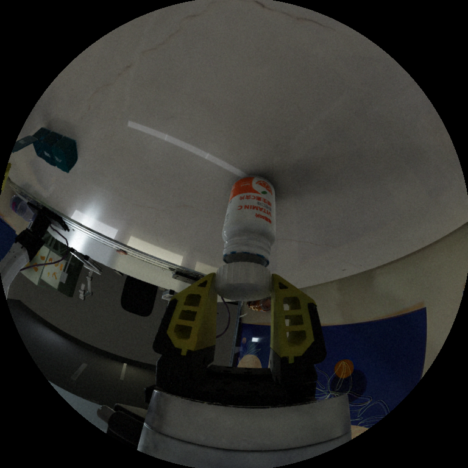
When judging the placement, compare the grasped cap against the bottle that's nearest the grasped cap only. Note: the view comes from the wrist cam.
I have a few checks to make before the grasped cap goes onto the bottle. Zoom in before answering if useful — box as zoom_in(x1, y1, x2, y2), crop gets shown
zoom_in(200, 230, 300, 330)
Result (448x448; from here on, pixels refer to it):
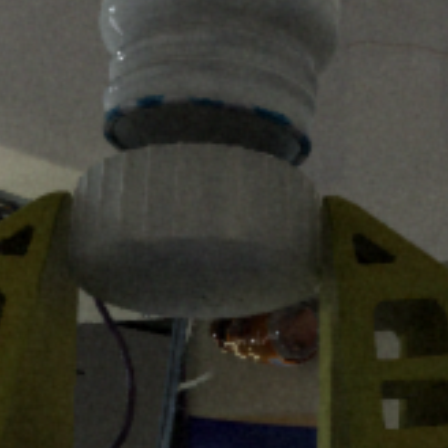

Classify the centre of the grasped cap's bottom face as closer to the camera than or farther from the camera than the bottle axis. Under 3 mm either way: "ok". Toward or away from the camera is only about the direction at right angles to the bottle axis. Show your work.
Leading end at (196, 202), bottle at (206, 146)
Gap along the axis ≈ 8.4 mm
Pushed straight on, it lands at (202, 157)
Its miss has a component of 12.0 px farther from the camera
Scale that way ≈ 2.03 px/mm
Offset = 12.0 / 2.03 = 5.9 mm
Answer: Farther

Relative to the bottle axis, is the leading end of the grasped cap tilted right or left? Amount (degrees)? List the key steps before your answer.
Leading end at (196, 202)
10 mm back along its center line: (194, 256)
If it were straight, that would be at (189, 258)
The difference has a component of 4.7 px right
At about 6.02 px/mm, that's 4.7 / 6.02 = 0.8 mm
Its back end leans asin(0.8 / 10) = 5° that way, so its leading end points left
Answer: Left, 5°

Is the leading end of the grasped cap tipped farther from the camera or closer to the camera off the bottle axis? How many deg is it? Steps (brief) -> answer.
If it were straight, the grasped cap would be seen about 73° from end-on
It's seen about 64° from end-on
Its back end leans 73 - 64 = 9° closer to the camera, so its leading end points farther from the camera
Answer: Farther, 9°

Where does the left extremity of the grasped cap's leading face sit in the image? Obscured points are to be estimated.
(74, 195)

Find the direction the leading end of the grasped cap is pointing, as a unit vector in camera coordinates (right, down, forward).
[0.06, -0.76, 0.64]
